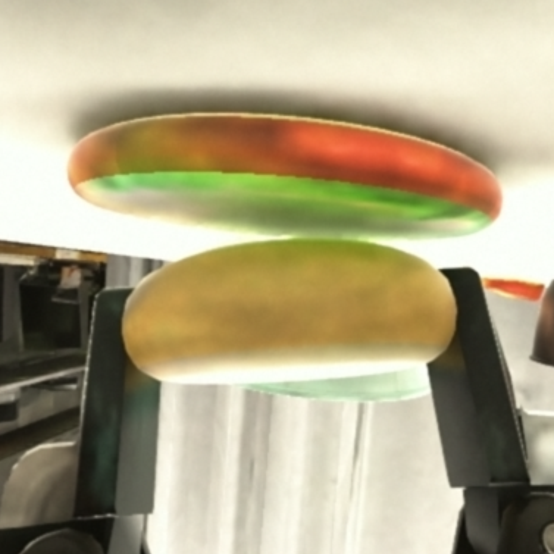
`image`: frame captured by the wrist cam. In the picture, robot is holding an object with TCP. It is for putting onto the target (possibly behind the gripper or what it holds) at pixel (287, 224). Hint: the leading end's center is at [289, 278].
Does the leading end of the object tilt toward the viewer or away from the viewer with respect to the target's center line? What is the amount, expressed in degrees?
14 degrees away

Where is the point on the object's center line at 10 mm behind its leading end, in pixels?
[293, 328]

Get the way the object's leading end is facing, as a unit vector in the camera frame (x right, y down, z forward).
[-0.07, -0.97, 0.23]

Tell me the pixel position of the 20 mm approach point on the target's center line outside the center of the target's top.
[279, 331]

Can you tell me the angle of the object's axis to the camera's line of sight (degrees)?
76

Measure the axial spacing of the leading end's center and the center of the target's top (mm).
10.0

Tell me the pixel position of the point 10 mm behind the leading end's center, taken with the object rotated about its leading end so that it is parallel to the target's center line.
[286, 328]

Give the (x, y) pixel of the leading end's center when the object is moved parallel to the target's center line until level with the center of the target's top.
[293, 228]

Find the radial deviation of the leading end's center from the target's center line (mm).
6.5
